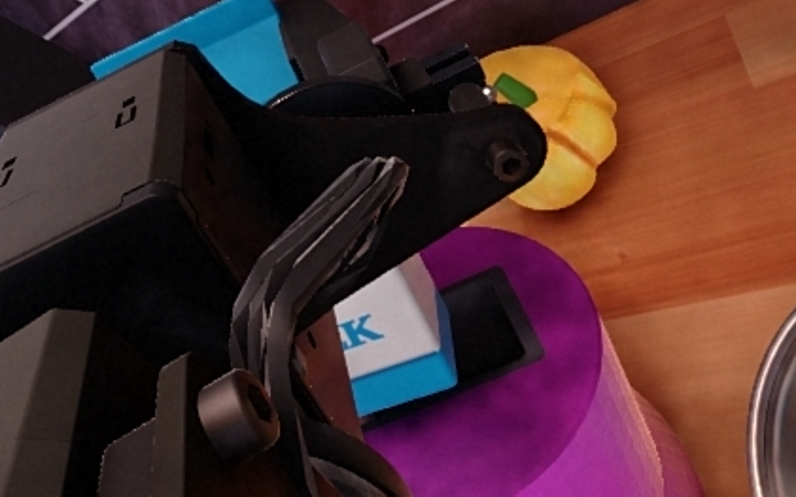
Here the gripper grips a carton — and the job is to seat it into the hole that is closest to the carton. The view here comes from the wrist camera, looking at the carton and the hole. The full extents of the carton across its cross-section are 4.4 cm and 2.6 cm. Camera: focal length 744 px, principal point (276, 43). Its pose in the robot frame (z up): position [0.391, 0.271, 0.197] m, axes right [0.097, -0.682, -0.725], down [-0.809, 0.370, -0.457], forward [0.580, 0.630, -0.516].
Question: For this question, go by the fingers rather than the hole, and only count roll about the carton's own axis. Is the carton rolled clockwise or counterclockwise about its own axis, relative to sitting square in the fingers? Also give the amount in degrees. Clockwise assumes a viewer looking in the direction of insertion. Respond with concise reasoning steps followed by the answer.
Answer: Across its leading end, its midline runs from (284, 404) to (455, 347)
Square in the fingers, that would run from (283, 413) to (452, 338)
So it's rolled about 9° clockwise
So: 9° clockwise
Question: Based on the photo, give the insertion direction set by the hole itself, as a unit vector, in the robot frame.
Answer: [-0.41, 0.22, -0.89]
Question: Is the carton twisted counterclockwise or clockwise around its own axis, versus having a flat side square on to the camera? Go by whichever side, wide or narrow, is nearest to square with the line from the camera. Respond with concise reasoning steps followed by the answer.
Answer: Across its leading end, its midline runs from (284, 404) to (455, 347)
Square to the camera, that would run from (285, 426) to (446, 328)
So it's rolled about 21° clockwise
So: clockwise
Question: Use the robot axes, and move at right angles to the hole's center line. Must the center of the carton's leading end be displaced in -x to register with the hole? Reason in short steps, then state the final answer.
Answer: Move right ≈ 14.3 mm, along [0.54, -0.72, -0.43]
Move away from the camera ≈ 3.1 mm, along [0.73, 0.66, -0.17]
x: 14.3 × 0.54 + 3.1 × 0.73 = 10.0 mm
So: no
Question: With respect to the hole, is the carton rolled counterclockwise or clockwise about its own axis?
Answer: clockwise
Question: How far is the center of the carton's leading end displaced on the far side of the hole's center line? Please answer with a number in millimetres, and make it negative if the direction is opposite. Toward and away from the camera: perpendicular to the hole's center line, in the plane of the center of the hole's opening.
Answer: -3.1
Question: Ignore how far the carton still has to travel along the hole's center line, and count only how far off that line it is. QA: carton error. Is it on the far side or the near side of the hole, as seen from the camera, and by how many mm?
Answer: Near side, 3.1 mm
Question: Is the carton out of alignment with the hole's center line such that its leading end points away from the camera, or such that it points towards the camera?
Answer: towards
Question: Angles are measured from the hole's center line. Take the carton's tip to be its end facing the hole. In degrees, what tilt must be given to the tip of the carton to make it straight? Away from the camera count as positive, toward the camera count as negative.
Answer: +10°
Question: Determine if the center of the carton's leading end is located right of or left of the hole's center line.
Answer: left
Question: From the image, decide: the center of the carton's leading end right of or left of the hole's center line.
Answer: left
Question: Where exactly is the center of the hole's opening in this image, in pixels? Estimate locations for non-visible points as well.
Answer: (420, 349)
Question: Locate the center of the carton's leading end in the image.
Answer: (367, 376)
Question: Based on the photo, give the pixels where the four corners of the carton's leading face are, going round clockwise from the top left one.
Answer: (290, 367), (450, 312), (460, 388), (276, 446)
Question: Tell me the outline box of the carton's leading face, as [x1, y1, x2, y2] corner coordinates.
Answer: [276, 312, 460, 446]
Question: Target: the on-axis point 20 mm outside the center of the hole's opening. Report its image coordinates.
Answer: (388, 291)
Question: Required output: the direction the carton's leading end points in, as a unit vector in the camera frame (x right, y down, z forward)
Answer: [0.46, 0.87, 0.18]
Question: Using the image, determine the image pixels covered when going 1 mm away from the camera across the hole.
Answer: 3.2
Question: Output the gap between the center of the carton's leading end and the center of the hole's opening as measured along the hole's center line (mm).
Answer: 5.0
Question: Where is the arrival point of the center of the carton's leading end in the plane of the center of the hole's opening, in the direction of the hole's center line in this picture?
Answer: (375, 390)
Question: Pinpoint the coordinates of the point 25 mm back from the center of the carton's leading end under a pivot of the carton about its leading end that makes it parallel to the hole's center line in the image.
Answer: (321, 302)
